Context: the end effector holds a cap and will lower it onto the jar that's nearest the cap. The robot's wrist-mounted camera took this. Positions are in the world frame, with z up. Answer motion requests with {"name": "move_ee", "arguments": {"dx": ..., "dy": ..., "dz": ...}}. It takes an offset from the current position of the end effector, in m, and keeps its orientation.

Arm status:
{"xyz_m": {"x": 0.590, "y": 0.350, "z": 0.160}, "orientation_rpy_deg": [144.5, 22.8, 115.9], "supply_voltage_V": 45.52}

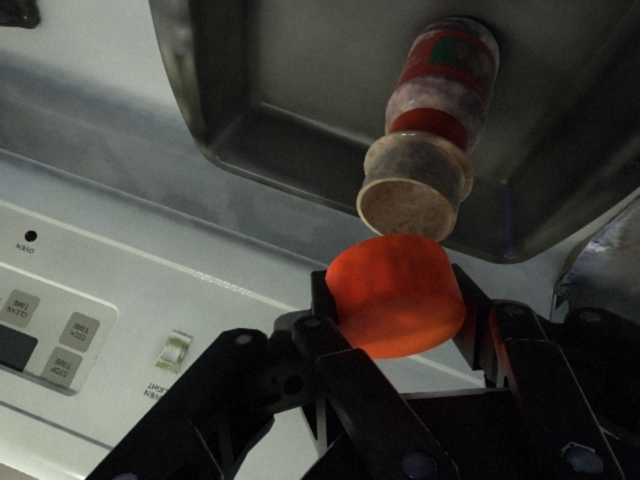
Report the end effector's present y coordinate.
0.350 m

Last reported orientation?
[144.5, 22.8, 115.9]

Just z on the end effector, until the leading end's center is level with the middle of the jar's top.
{"name": "move_ee", "arguments": {"dx": 0.000, "dy": 0.000, "dz": -0.028}}

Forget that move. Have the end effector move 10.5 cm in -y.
{"name": "move_ee", "arguments": {"dx": 0.000, "dy": -0.105, "dz": 0.000}}
